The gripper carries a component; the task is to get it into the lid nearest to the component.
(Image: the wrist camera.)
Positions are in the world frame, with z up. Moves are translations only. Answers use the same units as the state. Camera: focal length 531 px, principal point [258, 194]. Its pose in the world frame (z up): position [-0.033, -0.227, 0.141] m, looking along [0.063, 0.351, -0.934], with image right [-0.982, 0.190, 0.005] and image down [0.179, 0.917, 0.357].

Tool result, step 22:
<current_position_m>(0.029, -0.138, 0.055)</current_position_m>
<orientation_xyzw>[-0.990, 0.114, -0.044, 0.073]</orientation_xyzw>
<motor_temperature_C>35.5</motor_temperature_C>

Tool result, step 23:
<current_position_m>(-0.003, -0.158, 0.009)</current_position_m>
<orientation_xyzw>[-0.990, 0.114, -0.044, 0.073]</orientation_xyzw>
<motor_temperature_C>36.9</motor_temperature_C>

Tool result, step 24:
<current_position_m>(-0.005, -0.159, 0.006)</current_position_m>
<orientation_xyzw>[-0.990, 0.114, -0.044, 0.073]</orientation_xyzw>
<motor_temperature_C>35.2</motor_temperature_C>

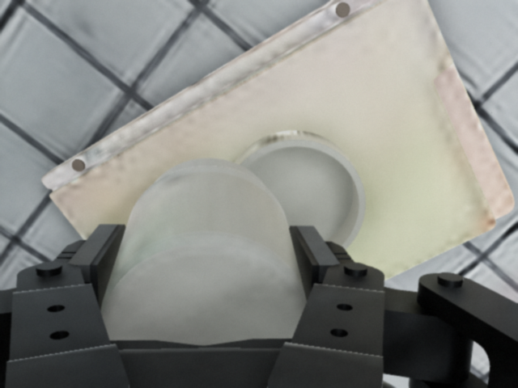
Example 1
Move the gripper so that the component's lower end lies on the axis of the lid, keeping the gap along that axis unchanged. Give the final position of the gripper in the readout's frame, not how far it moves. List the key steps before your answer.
Now at (-0.005, -0.159, 0.006)
Move by (-0.027, 0.005, 0.000)
x: -0.005 - 0.027 = -0.032
y: -0.159 + 0.005 = -0.154
z: 0.006 + 0.000 = 0.006
Answer: (-0.032, -0.154, 0.006)
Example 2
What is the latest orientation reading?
[-0.990, 0.114, -0.044, 0.073]
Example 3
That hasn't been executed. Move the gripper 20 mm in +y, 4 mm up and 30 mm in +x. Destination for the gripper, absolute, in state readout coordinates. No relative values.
(0.025, -0.139, 0.010)
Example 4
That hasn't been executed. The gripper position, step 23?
(-0.003, -0.158, 0.009)
